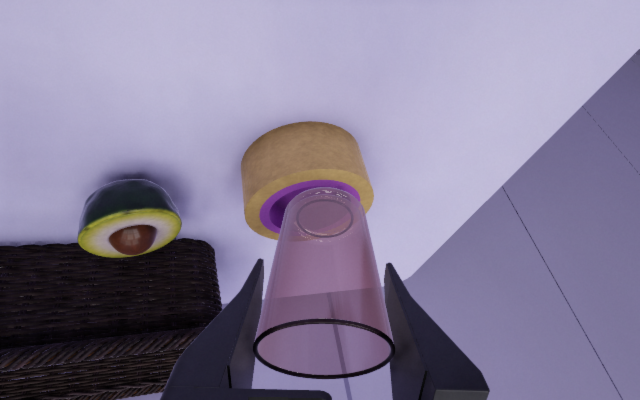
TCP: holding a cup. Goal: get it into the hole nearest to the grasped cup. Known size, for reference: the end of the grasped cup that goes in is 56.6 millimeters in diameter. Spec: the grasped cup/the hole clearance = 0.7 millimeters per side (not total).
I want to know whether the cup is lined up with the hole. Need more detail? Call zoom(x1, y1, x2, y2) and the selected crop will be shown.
zoom(150, 120, 430, 400)
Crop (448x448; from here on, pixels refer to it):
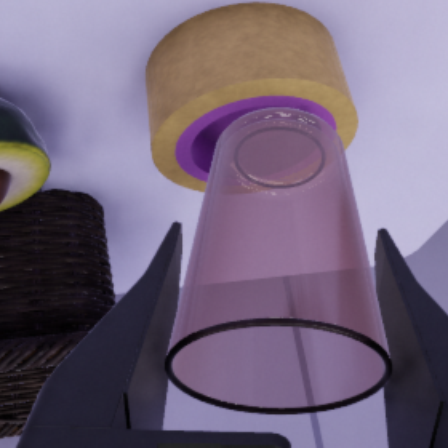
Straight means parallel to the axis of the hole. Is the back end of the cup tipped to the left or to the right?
left
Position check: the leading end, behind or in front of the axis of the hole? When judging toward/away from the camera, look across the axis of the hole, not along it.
In front
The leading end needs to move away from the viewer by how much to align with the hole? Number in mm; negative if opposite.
5.6
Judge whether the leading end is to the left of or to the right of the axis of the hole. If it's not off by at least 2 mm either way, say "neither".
Right
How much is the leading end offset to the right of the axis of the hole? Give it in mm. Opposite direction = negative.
9.2
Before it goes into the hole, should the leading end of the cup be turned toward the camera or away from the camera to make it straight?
toward
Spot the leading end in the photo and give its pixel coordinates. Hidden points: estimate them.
(279, 148)
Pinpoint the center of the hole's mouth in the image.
(257, 145)
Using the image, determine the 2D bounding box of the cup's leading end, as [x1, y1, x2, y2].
[219, 104, 339, 186]
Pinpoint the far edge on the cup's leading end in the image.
(284, 186)
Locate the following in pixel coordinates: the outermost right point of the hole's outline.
(322, 131)
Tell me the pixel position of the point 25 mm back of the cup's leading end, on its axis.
(279, 195)
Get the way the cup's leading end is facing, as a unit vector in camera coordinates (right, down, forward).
[0.02, -0.71, 0.70]
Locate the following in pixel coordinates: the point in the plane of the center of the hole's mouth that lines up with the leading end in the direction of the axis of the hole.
(276, 134)
